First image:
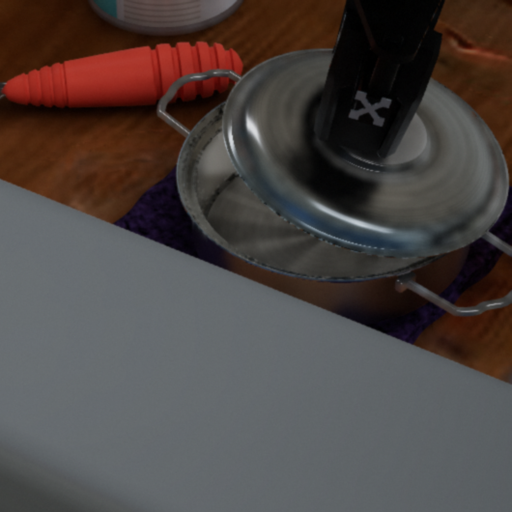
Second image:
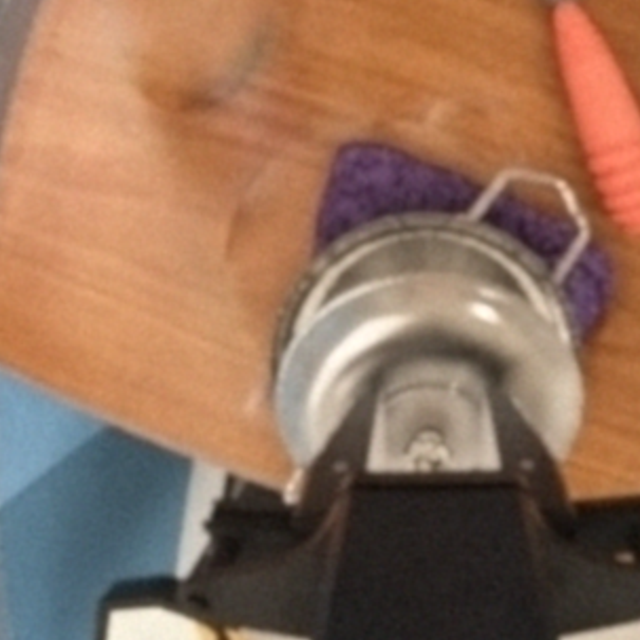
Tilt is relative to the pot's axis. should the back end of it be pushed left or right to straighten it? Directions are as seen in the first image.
left

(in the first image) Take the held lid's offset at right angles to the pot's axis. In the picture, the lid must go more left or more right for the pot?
More left

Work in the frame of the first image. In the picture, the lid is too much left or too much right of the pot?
Too much right

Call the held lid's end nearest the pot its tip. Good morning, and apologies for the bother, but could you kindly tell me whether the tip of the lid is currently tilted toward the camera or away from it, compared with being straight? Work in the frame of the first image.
Away

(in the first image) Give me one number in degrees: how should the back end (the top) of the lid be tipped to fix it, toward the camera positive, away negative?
-2.2°

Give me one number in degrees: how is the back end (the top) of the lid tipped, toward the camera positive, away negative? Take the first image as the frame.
+2.2°
